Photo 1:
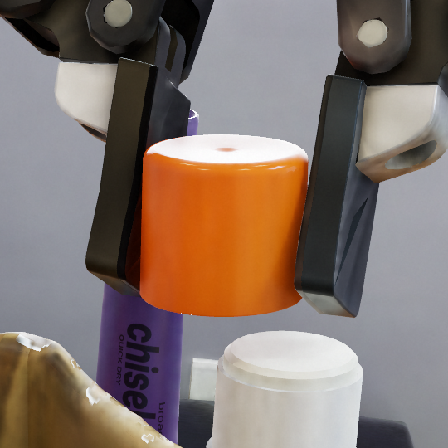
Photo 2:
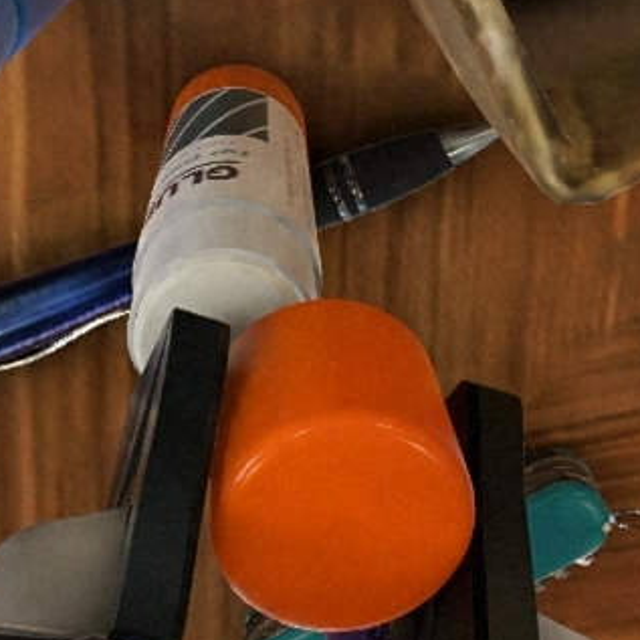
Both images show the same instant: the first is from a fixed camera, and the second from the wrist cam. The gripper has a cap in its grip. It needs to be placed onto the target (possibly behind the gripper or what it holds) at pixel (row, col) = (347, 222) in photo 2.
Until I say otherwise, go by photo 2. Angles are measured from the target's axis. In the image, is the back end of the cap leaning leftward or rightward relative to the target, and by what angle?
Rightward, 3°
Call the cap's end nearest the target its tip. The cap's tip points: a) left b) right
a
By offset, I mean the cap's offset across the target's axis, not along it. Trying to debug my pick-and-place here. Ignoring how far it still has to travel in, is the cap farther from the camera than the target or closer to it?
Farther
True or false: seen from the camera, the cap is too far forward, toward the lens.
False
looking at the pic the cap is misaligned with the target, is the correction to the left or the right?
to the left
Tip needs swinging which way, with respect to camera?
Away from the camera.
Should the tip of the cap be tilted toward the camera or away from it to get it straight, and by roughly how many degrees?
Away from the camera, 3°
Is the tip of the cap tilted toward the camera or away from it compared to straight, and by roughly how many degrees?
Toward the camera, 3°
